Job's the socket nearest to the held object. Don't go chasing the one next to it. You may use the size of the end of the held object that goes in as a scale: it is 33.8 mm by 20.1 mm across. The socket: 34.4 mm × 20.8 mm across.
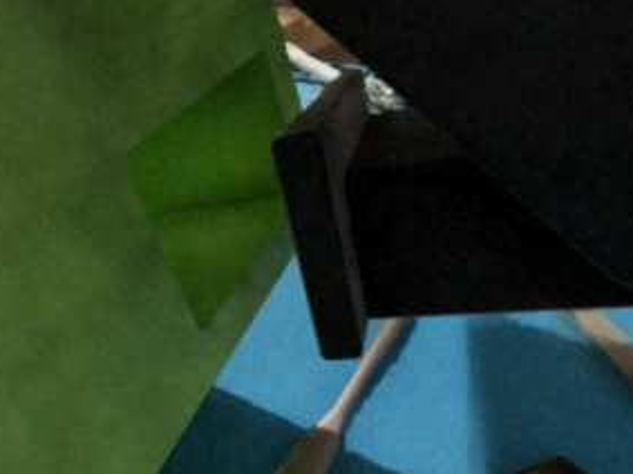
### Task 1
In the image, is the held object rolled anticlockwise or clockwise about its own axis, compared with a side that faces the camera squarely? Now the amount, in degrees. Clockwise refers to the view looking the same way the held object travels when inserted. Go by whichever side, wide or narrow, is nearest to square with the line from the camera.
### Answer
Anticlockwise, 16°
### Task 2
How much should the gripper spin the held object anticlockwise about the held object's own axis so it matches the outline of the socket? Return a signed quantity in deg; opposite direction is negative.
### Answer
7
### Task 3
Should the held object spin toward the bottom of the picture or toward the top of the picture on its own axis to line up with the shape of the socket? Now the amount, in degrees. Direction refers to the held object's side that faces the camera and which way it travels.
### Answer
Down, 7°
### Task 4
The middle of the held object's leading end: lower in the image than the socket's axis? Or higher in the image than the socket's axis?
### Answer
Lower
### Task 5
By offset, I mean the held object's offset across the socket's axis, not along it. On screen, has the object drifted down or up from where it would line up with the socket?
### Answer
Down
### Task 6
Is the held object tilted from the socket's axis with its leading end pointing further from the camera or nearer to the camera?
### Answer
Nearer
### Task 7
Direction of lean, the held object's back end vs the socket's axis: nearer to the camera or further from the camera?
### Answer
Further
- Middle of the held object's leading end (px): (328, 191)
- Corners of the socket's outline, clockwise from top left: (114, 146), (264, 49), (304, 191), (202, 334)
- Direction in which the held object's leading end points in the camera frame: [-0.91, 0.08, 0.41]
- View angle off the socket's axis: 60°
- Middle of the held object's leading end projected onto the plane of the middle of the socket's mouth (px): (234, 205)
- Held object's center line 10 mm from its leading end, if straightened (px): (429, 177)
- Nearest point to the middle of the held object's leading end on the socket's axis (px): (330, 157)
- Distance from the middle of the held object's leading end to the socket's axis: 3.9 mm
